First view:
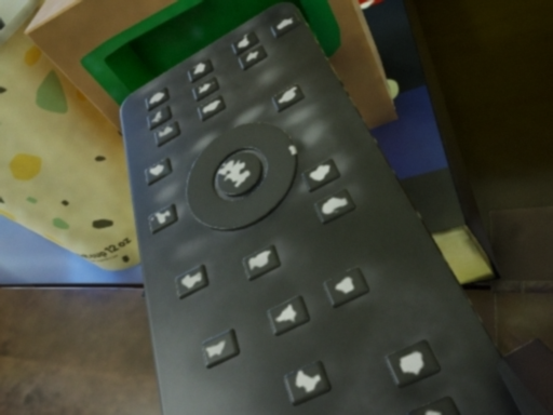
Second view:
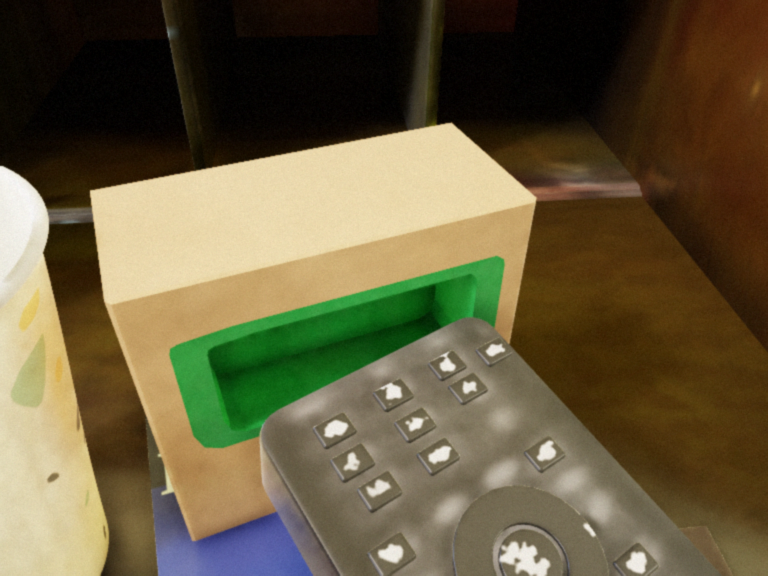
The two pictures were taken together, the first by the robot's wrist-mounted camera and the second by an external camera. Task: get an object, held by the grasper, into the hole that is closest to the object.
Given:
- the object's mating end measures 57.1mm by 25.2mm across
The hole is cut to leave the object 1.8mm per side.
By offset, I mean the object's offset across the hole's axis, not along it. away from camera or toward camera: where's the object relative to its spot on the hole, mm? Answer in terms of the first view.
away from camera, 3 mm
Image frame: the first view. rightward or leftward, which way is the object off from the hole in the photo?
rightward
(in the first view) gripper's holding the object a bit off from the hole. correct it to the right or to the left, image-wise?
to the left
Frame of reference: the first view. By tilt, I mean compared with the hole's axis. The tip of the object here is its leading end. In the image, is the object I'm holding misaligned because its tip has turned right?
No
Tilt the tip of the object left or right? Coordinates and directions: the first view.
Right
